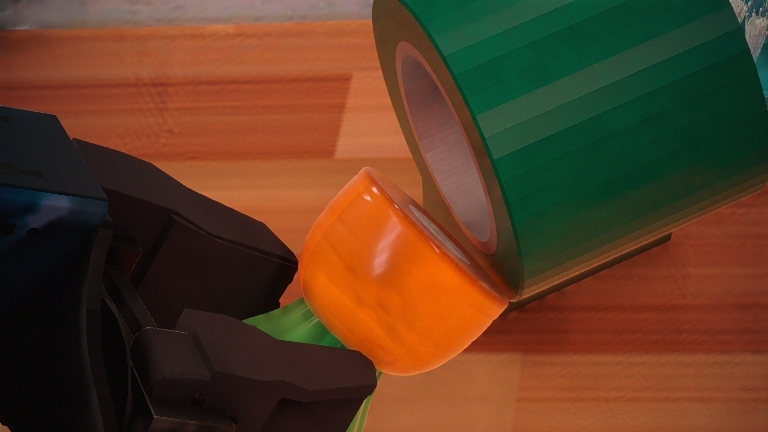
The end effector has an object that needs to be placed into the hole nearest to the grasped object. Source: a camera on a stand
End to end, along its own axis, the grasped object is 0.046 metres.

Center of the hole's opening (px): (444, 147)
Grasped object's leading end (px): (437, 232)
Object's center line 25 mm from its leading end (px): (344, 328)
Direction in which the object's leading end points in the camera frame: [0.69, -0.72, -0.10]
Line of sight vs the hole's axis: 77.9°
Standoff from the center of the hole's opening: 8.4 mm
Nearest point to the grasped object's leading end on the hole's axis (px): (403, 164)
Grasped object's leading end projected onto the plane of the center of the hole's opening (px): (478, 214)
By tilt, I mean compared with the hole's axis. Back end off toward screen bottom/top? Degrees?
Toward screen bottom, 22.2°
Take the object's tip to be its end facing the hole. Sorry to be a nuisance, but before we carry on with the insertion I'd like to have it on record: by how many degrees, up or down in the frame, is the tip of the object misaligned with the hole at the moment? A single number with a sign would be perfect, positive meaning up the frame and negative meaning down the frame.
+22.2°
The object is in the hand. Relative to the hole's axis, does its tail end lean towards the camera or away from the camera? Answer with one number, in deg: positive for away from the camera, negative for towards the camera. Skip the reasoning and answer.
+16.3
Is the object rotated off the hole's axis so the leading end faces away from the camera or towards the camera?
Towards
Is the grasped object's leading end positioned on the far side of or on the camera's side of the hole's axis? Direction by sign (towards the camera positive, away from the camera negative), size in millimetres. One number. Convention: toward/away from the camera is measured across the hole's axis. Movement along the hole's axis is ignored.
+4.0
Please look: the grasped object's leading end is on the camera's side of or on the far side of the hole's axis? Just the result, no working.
Camera's side
